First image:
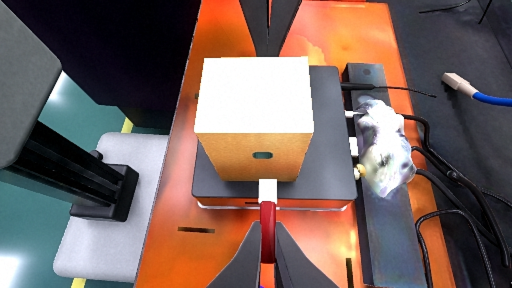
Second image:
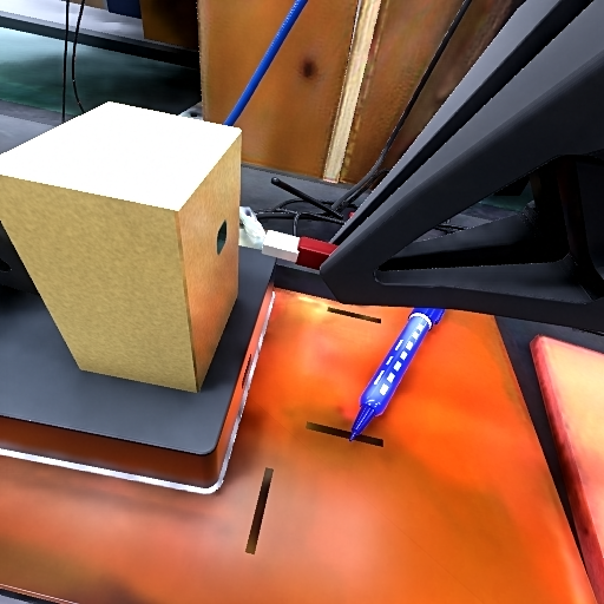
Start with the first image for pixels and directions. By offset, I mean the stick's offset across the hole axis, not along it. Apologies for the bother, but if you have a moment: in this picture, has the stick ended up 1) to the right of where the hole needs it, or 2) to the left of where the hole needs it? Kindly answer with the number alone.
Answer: 1
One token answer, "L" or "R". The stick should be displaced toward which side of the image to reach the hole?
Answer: L
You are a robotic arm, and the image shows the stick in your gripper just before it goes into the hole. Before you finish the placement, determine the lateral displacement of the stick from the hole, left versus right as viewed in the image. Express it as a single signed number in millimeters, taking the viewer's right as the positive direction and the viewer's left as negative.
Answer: +2.4 mm
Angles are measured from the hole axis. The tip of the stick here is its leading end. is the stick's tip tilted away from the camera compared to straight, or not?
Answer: no
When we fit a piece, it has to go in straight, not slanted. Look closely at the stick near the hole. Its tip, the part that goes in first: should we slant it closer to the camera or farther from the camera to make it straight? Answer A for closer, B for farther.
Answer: B
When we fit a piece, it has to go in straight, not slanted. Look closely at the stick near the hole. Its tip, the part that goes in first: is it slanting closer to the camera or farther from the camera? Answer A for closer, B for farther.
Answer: A
